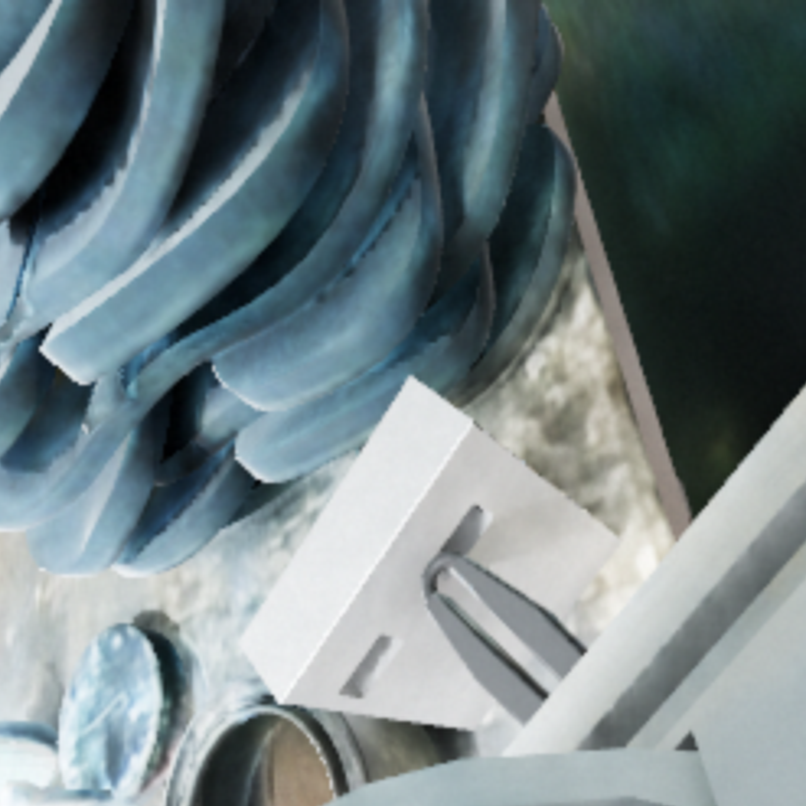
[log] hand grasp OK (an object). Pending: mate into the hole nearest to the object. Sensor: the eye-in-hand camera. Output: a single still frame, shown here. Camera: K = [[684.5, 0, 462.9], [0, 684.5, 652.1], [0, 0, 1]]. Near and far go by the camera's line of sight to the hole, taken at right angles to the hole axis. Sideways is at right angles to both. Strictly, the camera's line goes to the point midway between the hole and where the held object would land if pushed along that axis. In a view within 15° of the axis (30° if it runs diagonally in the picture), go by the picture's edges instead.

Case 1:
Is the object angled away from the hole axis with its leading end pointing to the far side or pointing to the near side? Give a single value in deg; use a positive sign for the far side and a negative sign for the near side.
+1

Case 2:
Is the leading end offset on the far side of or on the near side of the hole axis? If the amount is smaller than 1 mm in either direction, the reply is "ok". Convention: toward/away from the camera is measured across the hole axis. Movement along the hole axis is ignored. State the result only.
near side

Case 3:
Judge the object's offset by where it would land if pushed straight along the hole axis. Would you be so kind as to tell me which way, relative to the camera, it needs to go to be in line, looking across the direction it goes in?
Away from the camera
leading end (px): [429, 563]
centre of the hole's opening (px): [460, 543]
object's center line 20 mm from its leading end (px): [475, 608]
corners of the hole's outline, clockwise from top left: [473, 502], [495, 516], [447, 582], [424, 571]
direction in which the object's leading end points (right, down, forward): [-0.57, -0.61, 0.56]
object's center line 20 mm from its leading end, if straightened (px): [476, 609]
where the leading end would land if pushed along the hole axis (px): [427, 560]
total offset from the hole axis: 10.2 mm
